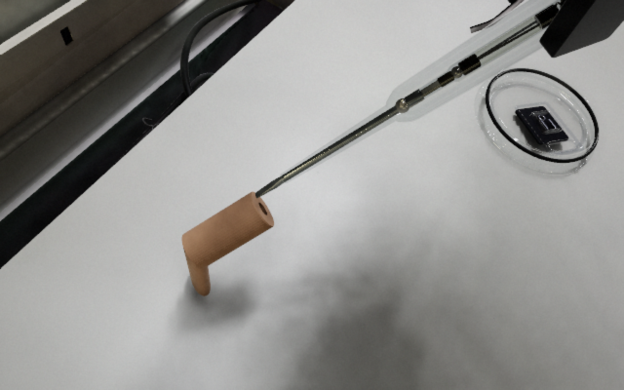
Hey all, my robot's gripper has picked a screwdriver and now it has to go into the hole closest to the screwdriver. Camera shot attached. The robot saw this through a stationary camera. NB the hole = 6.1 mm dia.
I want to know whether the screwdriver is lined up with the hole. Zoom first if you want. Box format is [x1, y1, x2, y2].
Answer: [220, 140, 330, 250]
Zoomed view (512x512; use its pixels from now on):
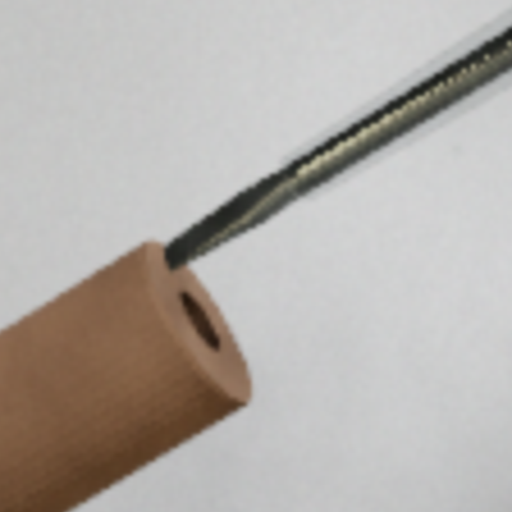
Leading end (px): [166, 259]
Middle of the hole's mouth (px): [200, 320]
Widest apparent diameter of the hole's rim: 71 px
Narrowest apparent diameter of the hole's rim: 17 px
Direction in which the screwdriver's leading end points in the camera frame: [-0.82, 0.48, 0.32]
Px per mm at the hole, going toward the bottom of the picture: 11.5
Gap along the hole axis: 1.5 mm
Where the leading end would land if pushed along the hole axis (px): [151, 269]
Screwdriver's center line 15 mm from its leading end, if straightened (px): [316, 167]
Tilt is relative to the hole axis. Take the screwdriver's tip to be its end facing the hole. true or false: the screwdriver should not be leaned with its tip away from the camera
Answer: true
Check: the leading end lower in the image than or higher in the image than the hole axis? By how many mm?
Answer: 6.0 mm higher
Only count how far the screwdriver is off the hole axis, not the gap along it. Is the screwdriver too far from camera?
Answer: No
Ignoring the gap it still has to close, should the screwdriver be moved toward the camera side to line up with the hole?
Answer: No
